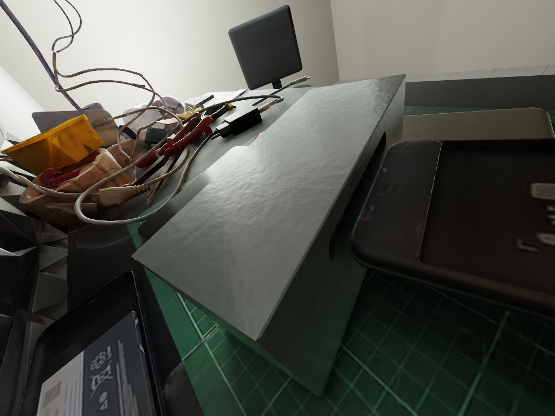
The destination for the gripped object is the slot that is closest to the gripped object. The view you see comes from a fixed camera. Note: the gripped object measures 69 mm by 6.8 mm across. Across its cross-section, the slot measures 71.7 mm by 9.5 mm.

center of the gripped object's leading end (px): (369, 190)
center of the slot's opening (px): (363, 183)
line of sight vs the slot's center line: 75°
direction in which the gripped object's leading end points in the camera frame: [-0.81, -0.15, 0.57]
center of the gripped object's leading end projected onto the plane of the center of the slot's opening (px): (365, 189)
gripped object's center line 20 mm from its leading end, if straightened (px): (426, 196)

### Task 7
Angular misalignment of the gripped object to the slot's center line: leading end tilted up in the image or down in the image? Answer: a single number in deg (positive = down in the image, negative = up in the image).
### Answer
1

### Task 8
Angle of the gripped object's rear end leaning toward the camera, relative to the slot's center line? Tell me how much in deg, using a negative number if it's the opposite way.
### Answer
0

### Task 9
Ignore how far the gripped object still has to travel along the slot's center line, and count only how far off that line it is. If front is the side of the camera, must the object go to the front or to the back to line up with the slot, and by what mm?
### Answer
To the front, 4.6 mm.

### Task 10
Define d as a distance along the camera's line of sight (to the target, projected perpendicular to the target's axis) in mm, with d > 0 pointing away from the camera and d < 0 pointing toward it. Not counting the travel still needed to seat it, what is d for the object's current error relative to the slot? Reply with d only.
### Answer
4.6
